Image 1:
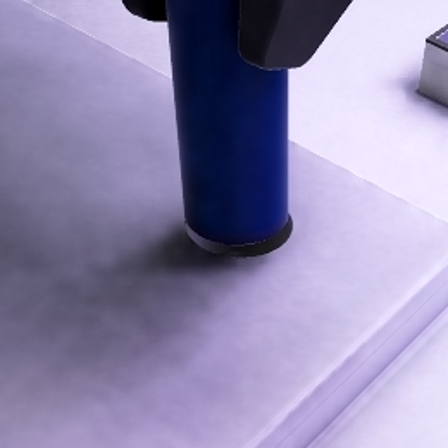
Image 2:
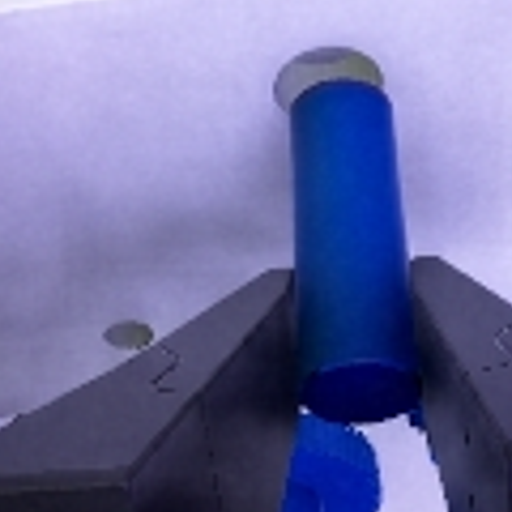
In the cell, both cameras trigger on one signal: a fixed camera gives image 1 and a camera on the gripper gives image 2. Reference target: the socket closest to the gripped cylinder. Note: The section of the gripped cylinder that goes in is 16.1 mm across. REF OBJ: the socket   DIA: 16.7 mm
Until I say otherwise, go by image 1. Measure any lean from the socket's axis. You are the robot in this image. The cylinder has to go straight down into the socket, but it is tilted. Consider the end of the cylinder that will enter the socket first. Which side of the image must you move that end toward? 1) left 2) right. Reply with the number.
1
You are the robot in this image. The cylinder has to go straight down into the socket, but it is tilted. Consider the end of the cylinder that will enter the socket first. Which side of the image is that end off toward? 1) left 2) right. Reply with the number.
2
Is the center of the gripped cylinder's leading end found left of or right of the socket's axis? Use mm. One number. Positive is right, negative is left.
-0.4
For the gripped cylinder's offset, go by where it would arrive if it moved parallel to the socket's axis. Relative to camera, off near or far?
Near
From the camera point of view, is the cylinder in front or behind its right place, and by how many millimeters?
In front, 2.6 mm
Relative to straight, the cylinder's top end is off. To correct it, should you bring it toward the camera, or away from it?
toward
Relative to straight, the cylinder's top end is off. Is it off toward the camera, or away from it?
away
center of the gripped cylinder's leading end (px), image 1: (237, 215)
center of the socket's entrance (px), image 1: (239, 222)
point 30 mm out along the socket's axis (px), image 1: (241, 56)
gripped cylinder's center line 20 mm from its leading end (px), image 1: (232, 103)
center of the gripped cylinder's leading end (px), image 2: (341, 113)
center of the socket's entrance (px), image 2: (328, 87)
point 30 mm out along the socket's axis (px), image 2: (349, 240)
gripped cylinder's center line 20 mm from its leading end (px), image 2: (347, 214)
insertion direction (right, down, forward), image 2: [-0.10, -0.74, 0.67]
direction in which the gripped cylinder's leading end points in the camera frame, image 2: [-0.04, -0.74, 0.67]
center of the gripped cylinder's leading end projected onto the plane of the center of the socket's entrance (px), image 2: (338, 96)
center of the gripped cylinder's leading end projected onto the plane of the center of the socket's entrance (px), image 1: (236, 232)
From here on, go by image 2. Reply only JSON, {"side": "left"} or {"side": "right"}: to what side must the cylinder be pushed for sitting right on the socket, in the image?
{"side": "left"}
